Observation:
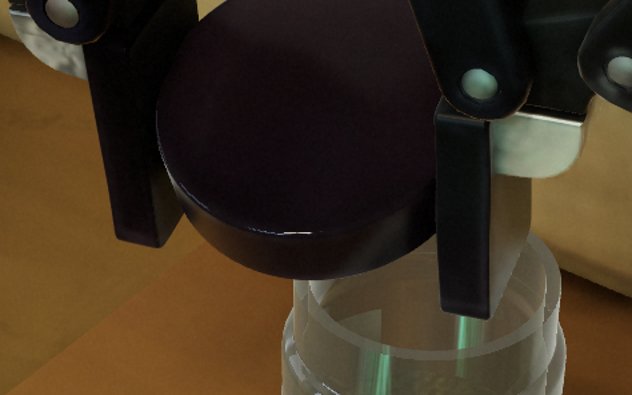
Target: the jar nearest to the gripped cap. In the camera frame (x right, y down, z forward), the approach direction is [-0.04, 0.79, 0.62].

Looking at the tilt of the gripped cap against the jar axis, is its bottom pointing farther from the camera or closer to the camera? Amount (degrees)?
farther, 23 deg
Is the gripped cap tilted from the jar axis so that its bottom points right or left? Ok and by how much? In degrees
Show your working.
Bottom at (326, 145)
10 mm back along its center line: (314, 104)
If it were straight, that would be at (327, 84)
The difference has a component of 10.9 px left
At about 7.3 px/mm, that's 10.9 / 7.3 = 1.5 mm
Its upper end leans asin(1.5 / 10) = 9° that way, so its bottom points right
So: right, 9 deg
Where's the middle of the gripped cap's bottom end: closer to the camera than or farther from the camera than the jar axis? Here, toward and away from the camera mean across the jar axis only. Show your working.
Bottom at (326, 145), jar at (427, 275)
Gap along the axis ≈ 17.6 mm
Pushed straight on, it lands at (324, 246)
Its miss has a component of 25.7 px farther from the camera
Scale that way ≈ 4.15 px/mm
Offset = 25.7 / 4.15 = 6.2 mm
So: farther
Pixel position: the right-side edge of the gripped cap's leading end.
(482, 137)
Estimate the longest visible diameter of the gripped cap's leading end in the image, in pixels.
314 px
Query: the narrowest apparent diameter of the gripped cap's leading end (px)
258 px
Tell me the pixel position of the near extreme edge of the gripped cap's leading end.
(330, 281)
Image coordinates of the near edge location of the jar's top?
(427, 361)
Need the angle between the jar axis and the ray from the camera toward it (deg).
53 deg
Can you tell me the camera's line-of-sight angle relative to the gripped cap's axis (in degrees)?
34 deg
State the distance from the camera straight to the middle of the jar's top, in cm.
30.4 cm
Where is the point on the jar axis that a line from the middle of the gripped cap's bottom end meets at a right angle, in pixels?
(432, 173)
